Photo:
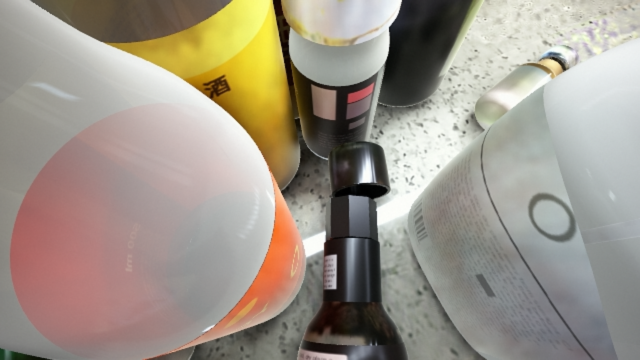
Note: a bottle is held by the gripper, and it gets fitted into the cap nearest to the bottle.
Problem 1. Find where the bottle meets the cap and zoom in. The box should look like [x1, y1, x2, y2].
[230, 100, 490, 360]
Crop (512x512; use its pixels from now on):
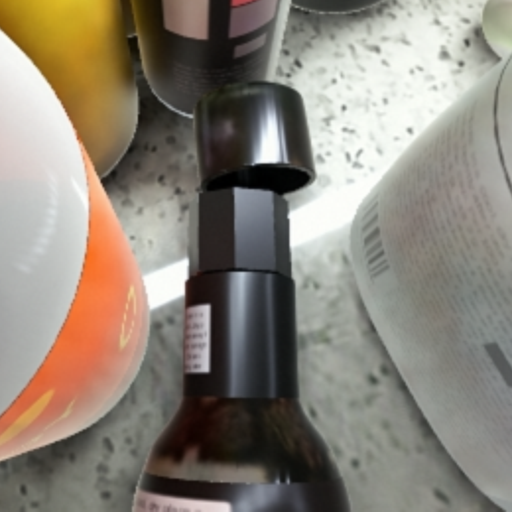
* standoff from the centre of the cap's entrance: 4.7 mm
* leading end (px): (237, 202)
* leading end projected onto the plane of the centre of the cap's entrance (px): (236, 187)

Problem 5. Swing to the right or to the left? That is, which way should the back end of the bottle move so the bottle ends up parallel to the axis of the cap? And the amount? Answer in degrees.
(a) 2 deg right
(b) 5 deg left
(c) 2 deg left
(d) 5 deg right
d
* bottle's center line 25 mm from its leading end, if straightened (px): (247, 291)
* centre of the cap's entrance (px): (257, 183)
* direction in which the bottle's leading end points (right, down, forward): [0.02, -0.93, 0.35]

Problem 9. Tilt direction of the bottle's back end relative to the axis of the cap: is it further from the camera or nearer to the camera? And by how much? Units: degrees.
2 deg nearer
